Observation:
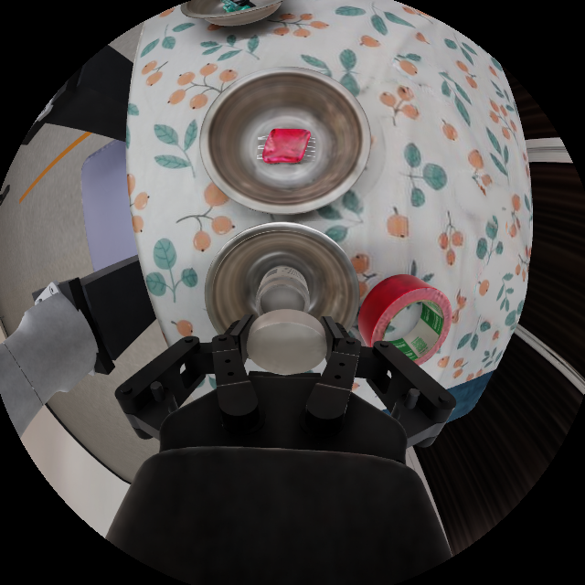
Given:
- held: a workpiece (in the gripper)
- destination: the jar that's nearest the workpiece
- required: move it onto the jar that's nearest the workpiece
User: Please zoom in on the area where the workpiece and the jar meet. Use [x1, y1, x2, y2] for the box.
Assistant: [230, 270, 360, 400]
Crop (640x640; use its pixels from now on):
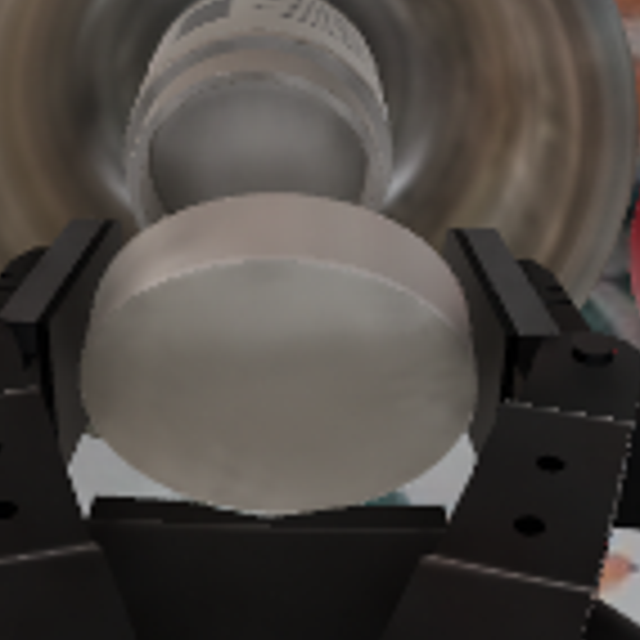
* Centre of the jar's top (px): (256, 190)
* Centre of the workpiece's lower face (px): (280, 337)
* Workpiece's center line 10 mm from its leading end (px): (278, 393)
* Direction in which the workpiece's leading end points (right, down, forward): [0.01, -0.56, 0.83]
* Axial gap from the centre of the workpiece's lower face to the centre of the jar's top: 39.1 mm
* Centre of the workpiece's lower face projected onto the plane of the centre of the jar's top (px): (282, 209)
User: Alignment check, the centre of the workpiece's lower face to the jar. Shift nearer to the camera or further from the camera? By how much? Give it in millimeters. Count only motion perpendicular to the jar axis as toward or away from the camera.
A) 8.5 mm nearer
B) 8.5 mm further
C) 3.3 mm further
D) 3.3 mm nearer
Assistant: D
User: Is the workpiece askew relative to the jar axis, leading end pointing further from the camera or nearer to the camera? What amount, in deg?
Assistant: 13° nearer
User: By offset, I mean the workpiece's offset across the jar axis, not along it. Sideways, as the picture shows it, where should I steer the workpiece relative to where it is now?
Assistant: Further left
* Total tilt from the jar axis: 13°
